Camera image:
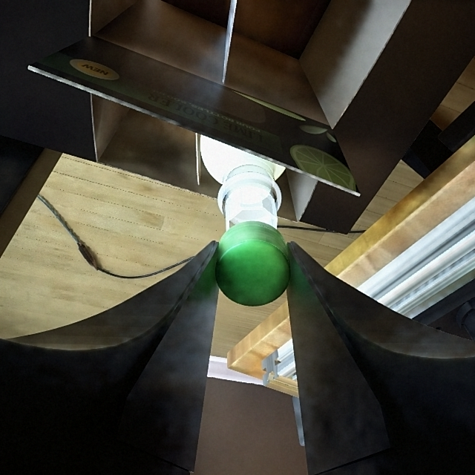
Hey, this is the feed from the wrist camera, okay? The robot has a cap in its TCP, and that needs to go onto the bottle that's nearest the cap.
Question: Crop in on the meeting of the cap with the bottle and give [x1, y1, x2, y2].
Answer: [160, 190, 300, 330]
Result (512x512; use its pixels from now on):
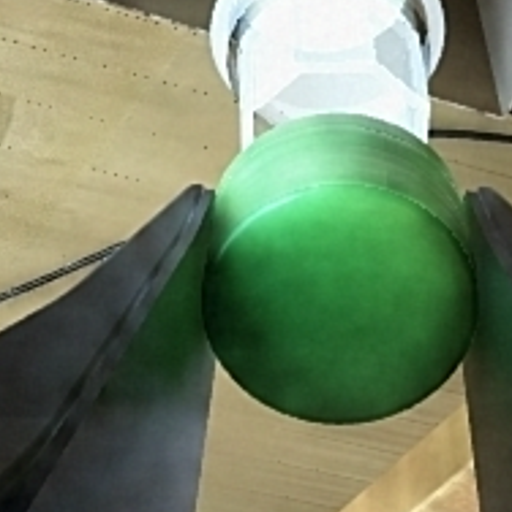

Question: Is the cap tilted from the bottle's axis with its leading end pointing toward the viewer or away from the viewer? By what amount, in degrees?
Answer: 17.1° away

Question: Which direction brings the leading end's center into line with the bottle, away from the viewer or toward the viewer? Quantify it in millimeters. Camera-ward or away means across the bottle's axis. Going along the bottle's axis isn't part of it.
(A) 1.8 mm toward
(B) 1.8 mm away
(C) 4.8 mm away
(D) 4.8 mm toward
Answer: D

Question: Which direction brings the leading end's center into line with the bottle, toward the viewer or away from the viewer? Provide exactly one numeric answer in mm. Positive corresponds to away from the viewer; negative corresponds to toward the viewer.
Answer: -4.8
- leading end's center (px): (337, 231)
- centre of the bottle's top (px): (333, 137)
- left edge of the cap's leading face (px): (210, 238)
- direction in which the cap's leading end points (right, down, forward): [0.02, -0.39, 0.92]
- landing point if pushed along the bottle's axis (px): (334, 173)
